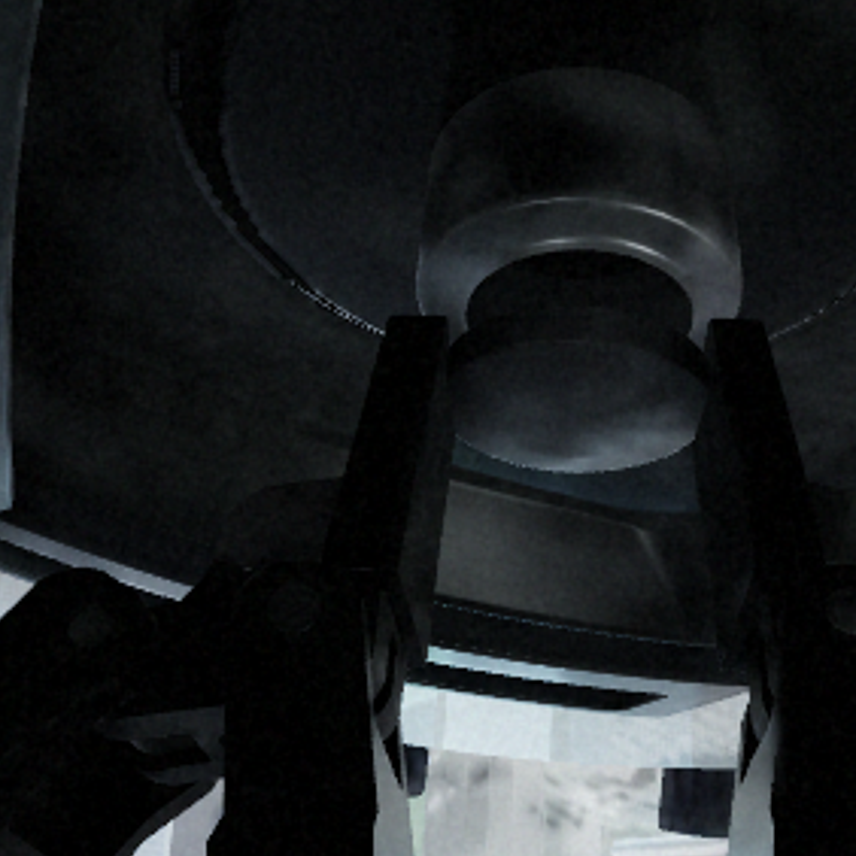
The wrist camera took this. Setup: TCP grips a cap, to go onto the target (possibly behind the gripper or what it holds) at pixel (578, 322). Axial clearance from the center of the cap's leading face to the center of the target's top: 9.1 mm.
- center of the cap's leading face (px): [575, 378]
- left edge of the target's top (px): [457, 319]
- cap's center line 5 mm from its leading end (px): [575, 412]
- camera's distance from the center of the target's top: 12.2 cm
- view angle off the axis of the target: 55 deg
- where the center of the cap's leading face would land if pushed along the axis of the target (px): [576, 321]
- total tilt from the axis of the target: 1 deg
